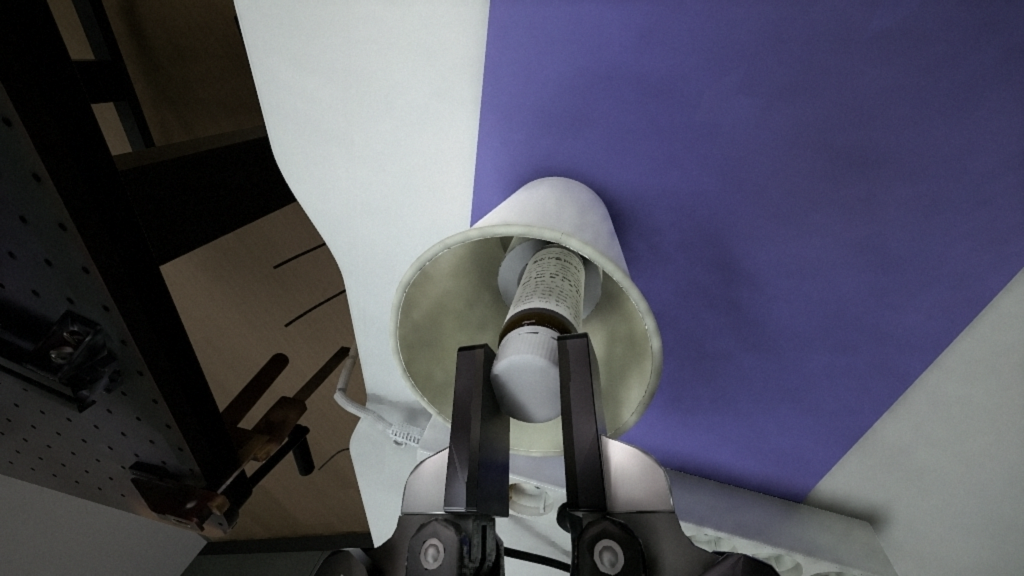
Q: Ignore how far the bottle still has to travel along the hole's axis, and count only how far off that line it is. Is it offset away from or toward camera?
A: Toward
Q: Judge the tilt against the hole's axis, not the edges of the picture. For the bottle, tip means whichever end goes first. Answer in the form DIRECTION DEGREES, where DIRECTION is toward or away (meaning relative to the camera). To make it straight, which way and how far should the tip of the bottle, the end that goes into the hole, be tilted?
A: toward 5
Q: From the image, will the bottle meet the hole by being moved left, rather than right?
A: Yes
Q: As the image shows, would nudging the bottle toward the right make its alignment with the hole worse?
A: Yes
